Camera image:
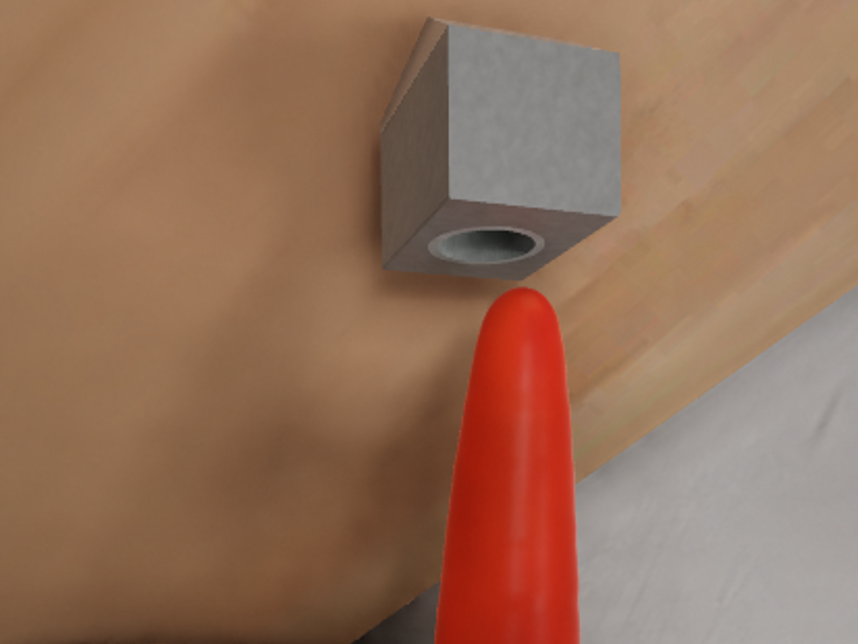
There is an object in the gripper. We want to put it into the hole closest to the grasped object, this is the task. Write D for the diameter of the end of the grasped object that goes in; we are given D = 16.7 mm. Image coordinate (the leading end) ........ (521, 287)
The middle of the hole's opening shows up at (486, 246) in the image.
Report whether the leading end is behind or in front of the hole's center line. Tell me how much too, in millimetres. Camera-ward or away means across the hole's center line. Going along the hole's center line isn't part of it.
In front, 1 mm
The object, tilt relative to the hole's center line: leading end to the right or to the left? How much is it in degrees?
Right, 1°
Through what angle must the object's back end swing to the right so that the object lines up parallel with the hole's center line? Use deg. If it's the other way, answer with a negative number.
+1
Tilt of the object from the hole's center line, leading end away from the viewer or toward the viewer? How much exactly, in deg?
Toward, 11°
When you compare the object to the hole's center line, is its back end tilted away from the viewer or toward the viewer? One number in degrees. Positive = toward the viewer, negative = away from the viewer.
-11
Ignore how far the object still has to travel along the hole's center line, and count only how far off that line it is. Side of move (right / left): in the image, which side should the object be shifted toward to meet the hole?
Left
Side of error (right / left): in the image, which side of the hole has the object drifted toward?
Right
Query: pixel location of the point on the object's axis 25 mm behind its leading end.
(519, 416)
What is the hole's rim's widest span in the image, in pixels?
98 px
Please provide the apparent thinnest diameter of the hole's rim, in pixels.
31 px
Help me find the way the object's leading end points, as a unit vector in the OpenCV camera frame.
[-0.01, -0.98, -0.19]
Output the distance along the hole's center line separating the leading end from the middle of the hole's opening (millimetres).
9 mm
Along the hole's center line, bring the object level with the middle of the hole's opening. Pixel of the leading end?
(521, 243)
